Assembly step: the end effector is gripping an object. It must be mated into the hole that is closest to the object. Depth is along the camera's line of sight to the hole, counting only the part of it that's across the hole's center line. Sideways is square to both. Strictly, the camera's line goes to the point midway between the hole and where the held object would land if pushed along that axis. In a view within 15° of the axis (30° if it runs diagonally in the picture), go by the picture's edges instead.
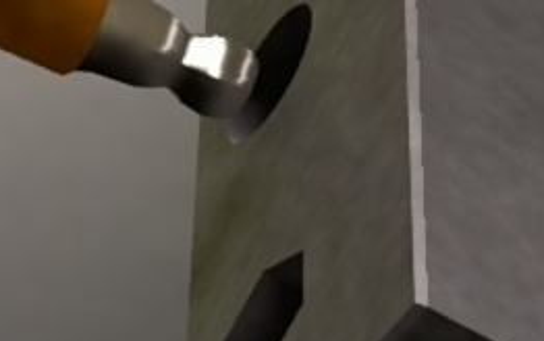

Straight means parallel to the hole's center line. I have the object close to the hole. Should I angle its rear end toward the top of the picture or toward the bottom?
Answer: Top
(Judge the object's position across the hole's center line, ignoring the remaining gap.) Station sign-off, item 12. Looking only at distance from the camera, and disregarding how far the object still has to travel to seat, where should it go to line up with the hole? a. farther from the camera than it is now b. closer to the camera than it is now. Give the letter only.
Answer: a
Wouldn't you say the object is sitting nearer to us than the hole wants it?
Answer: Yes
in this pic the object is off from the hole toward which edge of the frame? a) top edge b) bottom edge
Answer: b
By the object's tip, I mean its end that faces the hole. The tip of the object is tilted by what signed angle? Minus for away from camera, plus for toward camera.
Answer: +4°
